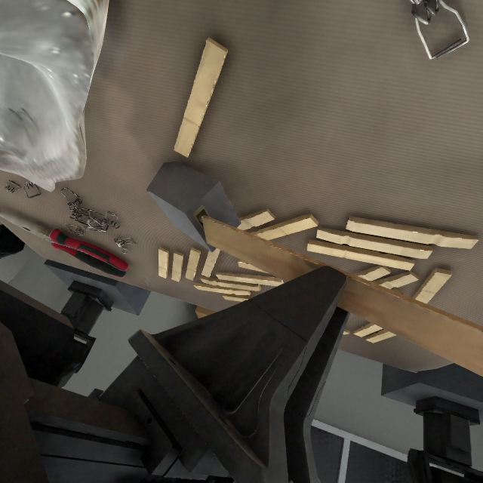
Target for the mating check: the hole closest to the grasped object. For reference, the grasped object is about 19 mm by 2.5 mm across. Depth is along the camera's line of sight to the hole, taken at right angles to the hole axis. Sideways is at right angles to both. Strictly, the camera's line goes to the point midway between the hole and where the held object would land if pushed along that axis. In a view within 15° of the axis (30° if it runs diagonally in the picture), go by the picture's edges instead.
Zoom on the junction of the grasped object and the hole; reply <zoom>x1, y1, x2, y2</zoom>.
<zoom>130, 160, 300, 330</zoom>
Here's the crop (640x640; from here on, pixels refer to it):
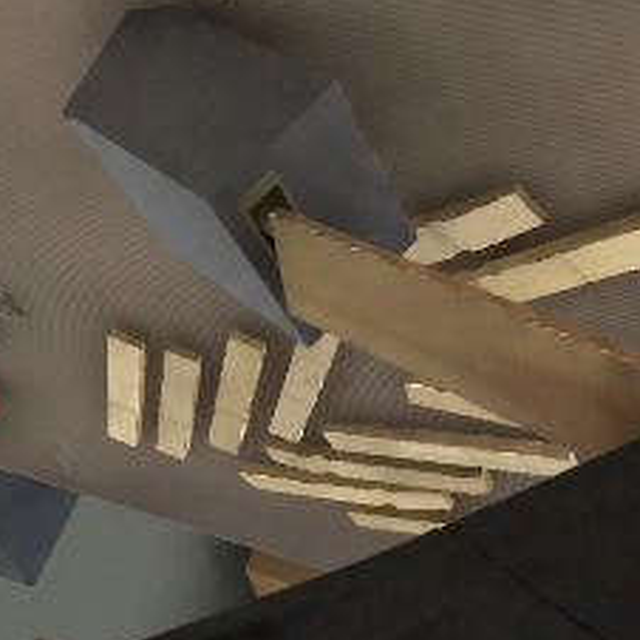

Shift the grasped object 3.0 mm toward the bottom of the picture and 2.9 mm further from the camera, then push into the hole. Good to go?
No. That move goes the wrong way. Tilt the grasped object's rear end 6° toward the bottom of the picture, pivoting on its leading end. Roll it 21° anticlockwise, as seen from its rear end. Shift the grasped object 3.0 mm toward the top of the picture and 2.9 mm further from the camera. Then push it straight in.

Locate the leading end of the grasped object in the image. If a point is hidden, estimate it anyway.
(285, 262)

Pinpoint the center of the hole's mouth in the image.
(293, 245)

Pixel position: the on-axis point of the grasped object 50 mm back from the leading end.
(532, 372)

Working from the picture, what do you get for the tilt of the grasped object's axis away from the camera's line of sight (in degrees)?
46°

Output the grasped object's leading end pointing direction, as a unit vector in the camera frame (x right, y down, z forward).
[-0.73, -0.31, 0.61]

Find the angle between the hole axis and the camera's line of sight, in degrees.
43°

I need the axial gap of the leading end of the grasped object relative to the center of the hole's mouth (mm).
3.5 mm

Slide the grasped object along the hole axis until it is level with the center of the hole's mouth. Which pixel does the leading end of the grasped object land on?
(272, 254)
